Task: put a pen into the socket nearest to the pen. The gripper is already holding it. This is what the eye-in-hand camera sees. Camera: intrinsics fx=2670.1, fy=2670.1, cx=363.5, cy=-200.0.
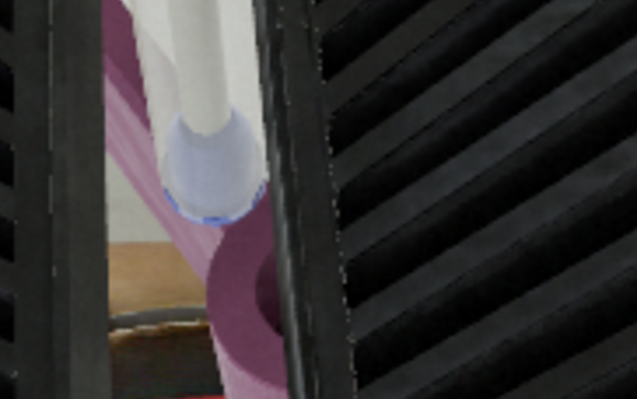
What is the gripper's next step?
Move the pen 6 mm right and 3 mm toward the camera. Then slide it straight in.
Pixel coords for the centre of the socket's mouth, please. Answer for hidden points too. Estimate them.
[311, 288]
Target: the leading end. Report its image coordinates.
[215, 180]
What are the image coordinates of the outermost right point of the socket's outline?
[368, 279]
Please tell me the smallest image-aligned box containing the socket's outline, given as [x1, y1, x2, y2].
[254, 233, 368, 343]
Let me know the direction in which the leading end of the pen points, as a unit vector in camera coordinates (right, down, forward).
[0.00, 0.48, 0.88]
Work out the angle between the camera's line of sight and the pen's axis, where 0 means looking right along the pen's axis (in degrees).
20.8°
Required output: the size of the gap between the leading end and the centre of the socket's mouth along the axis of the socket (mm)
19 mm
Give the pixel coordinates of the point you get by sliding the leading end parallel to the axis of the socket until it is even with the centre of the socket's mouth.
[230, 261]
